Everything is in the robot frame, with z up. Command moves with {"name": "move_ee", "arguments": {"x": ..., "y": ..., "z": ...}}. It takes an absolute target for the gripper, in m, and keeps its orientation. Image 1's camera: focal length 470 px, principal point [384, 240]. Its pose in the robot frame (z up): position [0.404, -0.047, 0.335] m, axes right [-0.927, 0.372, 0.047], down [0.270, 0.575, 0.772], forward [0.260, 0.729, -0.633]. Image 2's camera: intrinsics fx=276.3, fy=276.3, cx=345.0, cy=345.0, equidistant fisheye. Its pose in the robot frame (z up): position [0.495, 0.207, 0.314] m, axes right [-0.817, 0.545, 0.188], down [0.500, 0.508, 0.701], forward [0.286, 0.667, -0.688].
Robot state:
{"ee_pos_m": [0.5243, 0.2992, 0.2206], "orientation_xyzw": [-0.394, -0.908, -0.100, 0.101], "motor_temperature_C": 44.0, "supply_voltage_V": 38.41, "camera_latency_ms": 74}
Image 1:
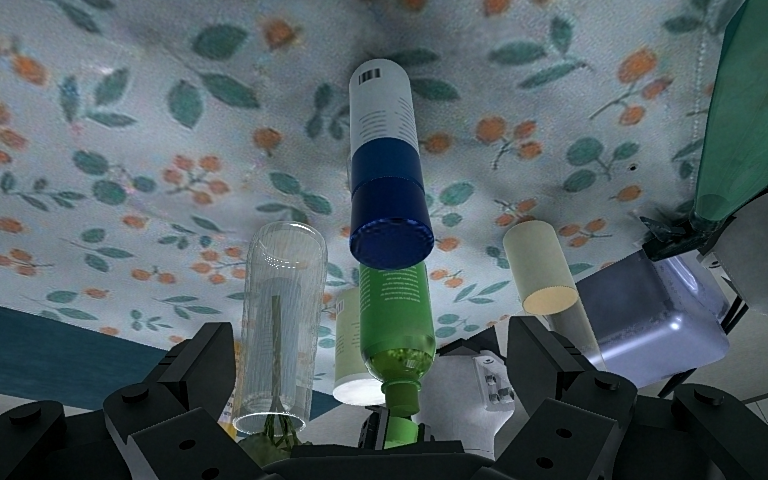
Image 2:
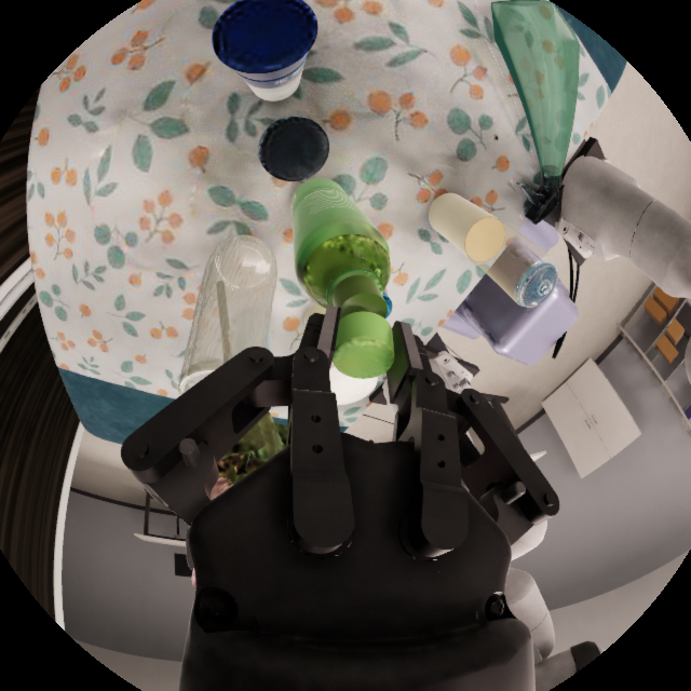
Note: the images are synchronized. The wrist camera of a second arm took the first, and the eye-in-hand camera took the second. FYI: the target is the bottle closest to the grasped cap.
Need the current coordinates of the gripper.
[0.5243, 0.2992, 0.2206]

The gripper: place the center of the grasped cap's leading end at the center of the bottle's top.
{"name": "move_ee", "arguments": {"x": 0.5196, "y": 0.2951, "z": 0.2125}}
